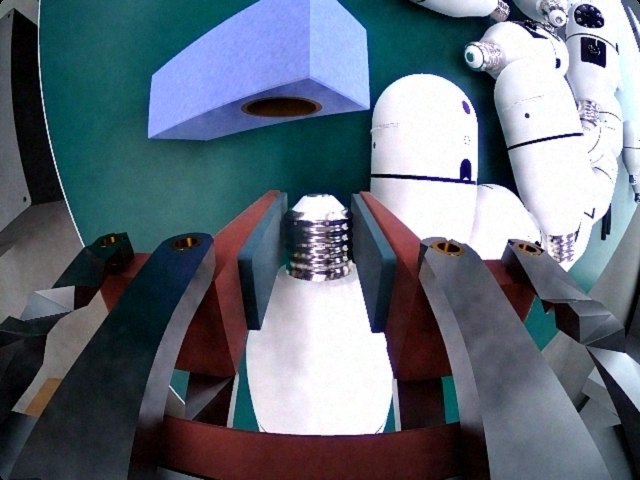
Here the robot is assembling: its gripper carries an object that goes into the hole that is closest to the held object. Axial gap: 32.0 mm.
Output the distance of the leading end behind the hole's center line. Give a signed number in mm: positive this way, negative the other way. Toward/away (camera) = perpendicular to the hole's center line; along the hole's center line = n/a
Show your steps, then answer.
Leading end at x=318, y=194, hole at x=281, y=108
Gap along the axis ≈ 32.0 mm
Pushed straight in, it lands at x=317, y=104
Its miss has a component of 3.1 px toward the viewer
Scale that way ≈ 0.73 px/mm
Offset = 3.1 / 0.73 = 4.2 mm
So: -4.2

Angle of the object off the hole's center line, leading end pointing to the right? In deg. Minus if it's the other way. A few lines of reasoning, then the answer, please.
Leading end at x=318, y=194
50 mm back along its center line: x=320, y=321
If it were straight, that would be at x=319, y=323
The difference has a component of 1.0 px to the right
At about 2.5 px/mm, that's 1.0 / 2.5 = 0.4 mm
Its rear end leans asin(0.4 / 50) = 0° that way
So: 0

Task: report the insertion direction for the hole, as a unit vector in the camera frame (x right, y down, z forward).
[-0.01, -0.98, -0.21]

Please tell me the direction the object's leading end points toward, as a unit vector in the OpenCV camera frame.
[-0.01, -0.97, -0.24]

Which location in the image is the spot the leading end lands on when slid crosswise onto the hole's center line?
x=282, y=194
